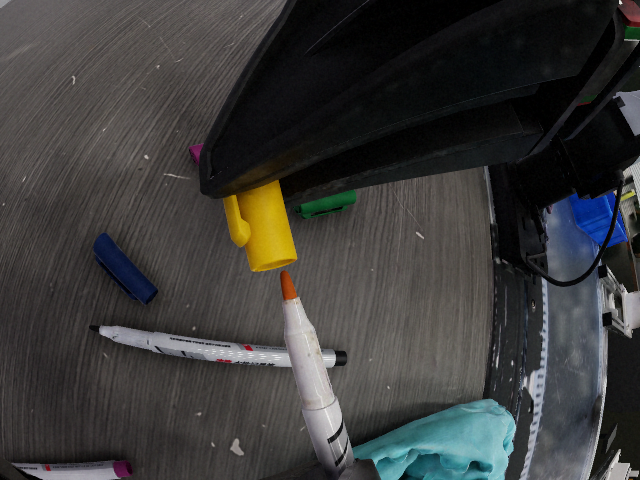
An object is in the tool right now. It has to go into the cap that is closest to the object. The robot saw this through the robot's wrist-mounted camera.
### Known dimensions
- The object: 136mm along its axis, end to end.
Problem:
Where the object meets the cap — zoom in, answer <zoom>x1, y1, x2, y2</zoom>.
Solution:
<zoom>210, 180, 390, 360</zoom>
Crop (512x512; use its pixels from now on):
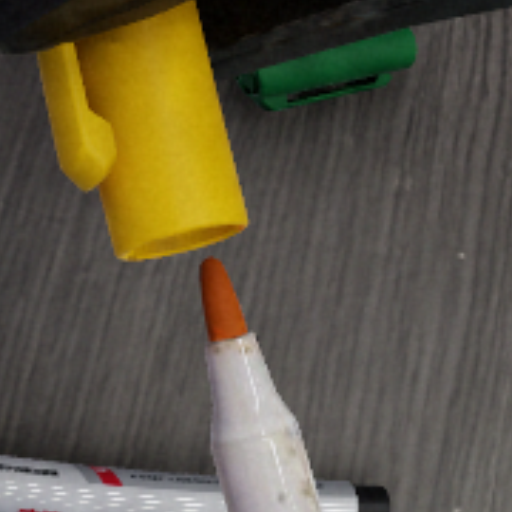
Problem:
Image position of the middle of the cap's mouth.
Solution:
[183, 242]
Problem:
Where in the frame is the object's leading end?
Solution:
[208, 257]
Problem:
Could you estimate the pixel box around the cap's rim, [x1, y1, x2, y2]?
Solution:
[126, 225, 238, 258]
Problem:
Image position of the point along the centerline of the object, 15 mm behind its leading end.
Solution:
[250, 420]
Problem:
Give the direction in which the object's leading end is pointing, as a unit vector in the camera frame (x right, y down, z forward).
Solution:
[-0.24, -0.96, 0.12]
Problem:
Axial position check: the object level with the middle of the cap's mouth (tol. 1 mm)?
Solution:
Yes
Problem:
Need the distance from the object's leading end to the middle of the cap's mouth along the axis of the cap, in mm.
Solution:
1
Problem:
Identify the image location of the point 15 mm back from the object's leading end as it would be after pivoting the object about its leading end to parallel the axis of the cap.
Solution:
[254, 421]
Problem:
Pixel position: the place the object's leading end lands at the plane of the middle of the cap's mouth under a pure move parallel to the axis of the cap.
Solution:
[207, 250]
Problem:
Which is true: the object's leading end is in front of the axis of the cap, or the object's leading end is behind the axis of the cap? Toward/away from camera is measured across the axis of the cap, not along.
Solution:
Behind
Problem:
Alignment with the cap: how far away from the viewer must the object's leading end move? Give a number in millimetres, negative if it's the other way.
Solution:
-8
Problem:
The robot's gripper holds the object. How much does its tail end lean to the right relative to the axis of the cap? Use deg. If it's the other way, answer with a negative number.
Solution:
-1.1
